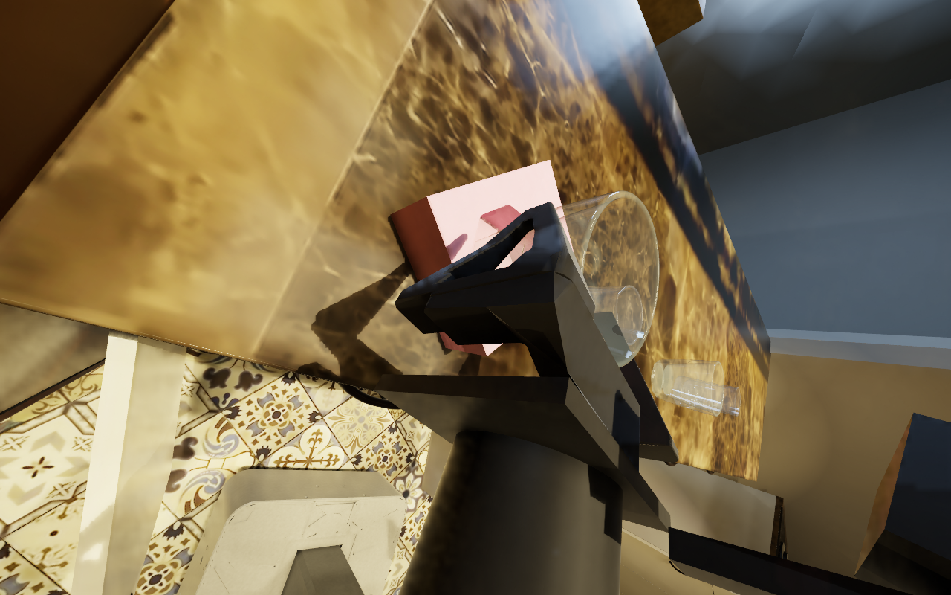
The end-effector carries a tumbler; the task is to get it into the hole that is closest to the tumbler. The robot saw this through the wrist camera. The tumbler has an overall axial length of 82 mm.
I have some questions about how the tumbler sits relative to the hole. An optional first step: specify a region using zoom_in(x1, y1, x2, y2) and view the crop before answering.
zoom_in(370, 100, 710, 440)
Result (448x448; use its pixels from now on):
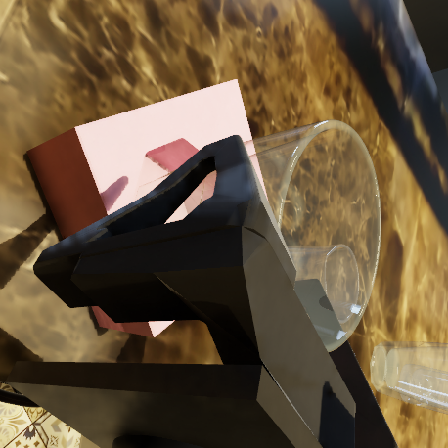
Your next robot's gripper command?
Swing the tumbler's rear end 4° up in the image, pivoting on its leading end. Move the tumbler 12 mm up in the image and 16 mm farther from the camera. Then slide it straight in.
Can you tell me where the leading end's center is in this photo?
(170, 234)
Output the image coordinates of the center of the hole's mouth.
(185, 209)
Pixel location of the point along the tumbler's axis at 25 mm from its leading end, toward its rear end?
(210, 235)
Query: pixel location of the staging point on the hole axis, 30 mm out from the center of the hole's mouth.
(232, 202)
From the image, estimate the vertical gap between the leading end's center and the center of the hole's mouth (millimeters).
3
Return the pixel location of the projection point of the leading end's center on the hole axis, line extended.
(189, 208)
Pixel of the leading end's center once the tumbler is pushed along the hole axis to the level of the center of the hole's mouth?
(166, 235)
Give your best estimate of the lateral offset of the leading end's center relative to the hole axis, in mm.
20
